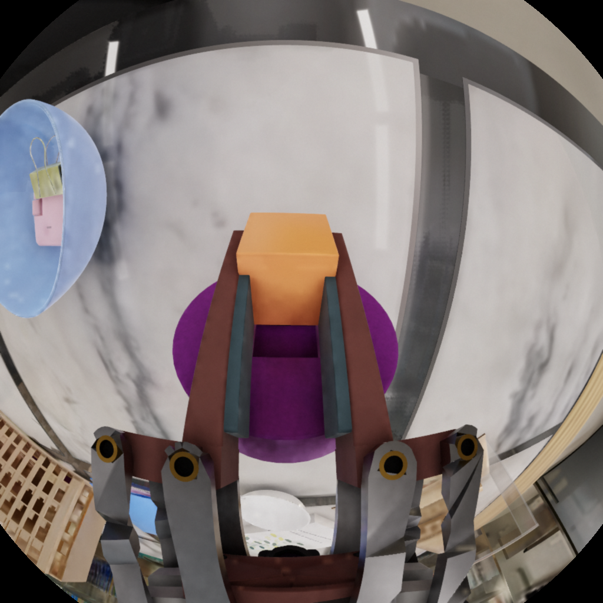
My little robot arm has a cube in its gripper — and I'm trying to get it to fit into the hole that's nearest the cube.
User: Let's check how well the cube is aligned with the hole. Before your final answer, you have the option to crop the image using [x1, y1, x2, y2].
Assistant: [190, 200, 380, 390]
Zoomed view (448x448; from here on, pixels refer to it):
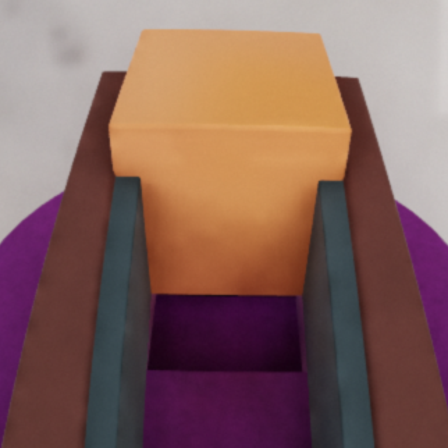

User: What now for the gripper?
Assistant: It's lined up and straight, so slide it straight in.

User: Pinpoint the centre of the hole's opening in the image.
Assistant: (225, 298)

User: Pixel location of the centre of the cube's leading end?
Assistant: (226, 228)

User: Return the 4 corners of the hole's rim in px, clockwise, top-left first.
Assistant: (150, 237), (302, 239), (318, 371), (130, 369)

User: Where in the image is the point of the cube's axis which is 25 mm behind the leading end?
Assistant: (230, 84)

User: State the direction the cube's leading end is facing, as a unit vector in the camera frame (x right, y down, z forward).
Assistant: [-0.05, 0.76, 0.65]

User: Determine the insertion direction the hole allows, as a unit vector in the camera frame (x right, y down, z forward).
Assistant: [-0.05, 0.75, 0.66]

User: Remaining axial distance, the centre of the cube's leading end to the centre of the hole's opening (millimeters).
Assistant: 16 mm

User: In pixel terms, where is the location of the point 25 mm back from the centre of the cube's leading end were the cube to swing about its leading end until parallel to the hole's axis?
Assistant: (229, 84)

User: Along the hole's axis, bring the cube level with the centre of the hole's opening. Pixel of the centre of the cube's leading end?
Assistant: (225, 297)

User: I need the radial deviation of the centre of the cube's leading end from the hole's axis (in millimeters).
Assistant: 0 mm
